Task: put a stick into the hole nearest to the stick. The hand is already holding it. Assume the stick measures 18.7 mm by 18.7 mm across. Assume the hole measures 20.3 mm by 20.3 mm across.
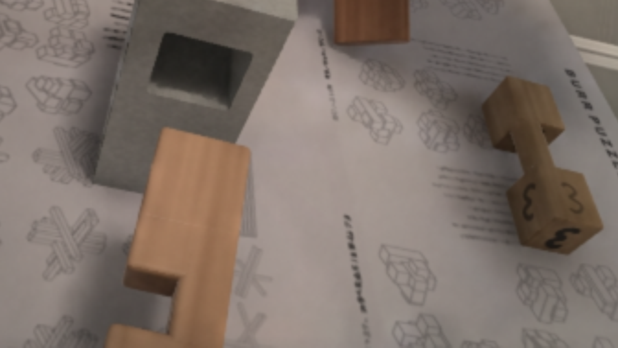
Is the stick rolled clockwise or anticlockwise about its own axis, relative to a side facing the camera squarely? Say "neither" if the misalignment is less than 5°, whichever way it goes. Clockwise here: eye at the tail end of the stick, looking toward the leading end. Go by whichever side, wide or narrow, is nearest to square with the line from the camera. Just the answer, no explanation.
neither

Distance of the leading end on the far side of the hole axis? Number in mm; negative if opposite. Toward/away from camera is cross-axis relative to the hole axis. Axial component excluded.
4.7

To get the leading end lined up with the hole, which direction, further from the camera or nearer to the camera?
nearer

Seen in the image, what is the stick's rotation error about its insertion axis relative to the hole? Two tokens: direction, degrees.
anticlockwise 4

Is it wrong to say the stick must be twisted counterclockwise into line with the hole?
Yes

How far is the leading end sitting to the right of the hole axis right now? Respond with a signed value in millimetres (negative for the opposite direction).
2.1

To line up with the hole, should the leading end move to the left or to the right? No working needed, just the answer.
left

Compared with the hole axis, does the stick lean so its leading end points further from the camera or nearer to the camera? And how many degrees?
1° nearer

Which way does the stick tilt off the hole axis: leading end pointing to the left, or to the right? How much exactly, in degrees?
5° right

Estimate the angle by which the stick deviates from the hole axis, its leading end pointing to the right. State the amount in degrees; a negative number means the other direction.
5

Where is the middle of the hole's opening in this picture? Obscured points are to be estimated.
(198, 73)

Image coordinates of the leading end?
(199, 160)

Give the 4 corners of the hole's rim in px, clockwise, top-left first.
(164, 30), (254, 53), (228, 111), (145, 92)

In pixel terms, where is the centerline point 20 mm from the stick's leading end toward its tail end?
(182, 245)

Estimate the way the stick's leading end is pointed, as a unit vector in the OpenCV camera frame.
[0.12, -0.72, 0.68]

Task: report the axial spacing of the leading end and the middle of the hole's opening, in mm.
20.9

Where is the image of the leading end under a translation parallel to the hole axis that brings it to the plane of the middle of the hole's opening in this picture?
(206, 88)
